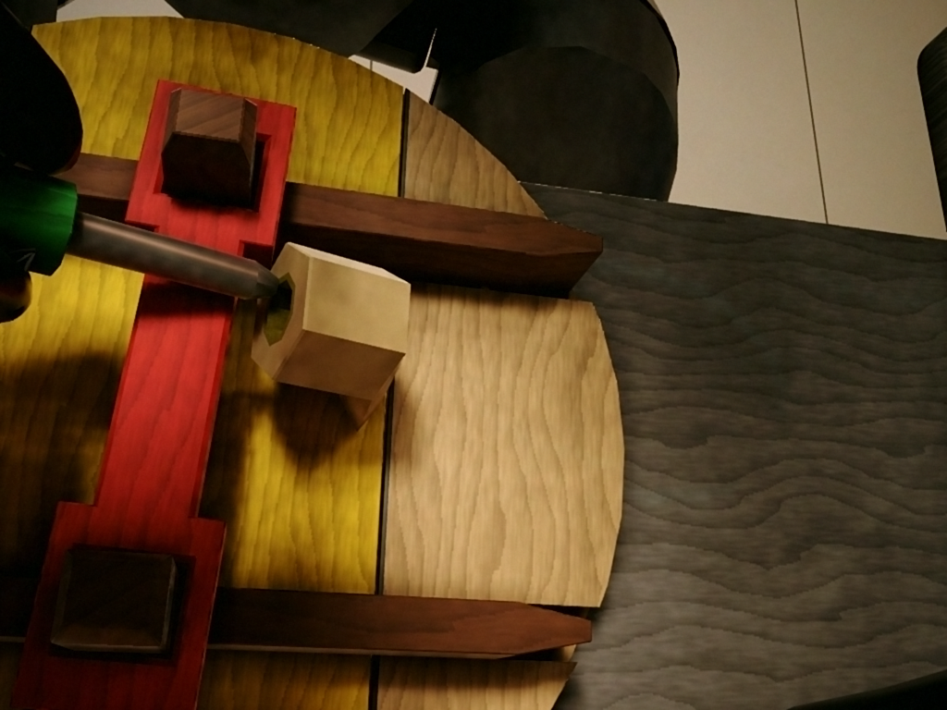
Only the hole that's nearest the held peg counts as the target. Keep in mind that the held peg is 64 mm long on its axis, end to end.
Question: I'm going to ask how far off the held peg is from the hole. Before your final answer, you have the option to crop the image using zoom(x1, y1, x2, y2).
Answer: zoom(140, 180, 350, 390)
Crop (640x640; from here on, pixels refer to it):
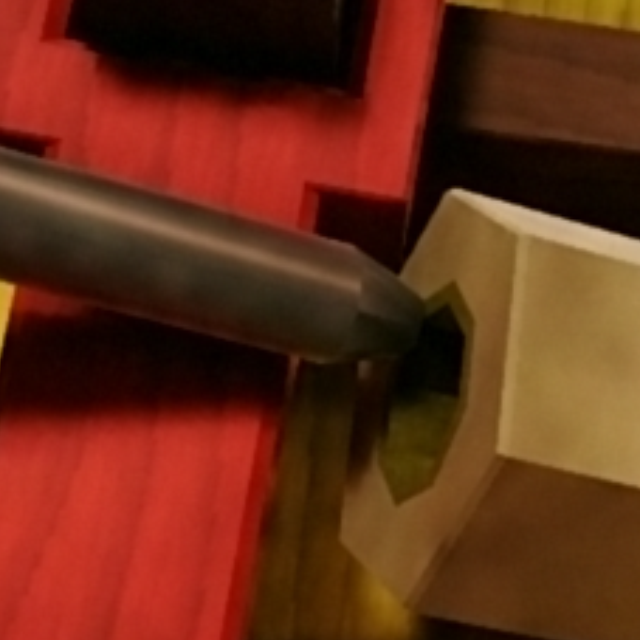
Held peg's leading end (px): (412, 324)
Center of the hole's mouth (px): (425, 393)
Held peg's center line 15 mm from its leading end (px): (181, 262)
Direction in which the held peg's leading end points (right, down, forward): [0.81, 0.21, 0.55]
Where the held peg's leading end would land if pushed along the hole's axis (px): (418, 326)

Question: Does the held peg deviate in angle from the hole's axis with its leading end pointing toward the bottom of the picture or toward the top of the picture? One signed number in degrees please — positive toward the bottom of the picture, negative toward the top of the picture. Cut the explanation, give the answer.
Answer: +1

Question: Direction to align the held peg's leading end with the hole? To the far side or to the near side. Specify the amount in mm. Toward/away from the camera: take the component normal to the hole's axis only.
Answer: 4.0 mm to the near side

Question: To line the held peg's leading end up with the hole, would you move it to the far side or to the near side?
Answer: Near side
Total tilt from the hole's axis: 1°
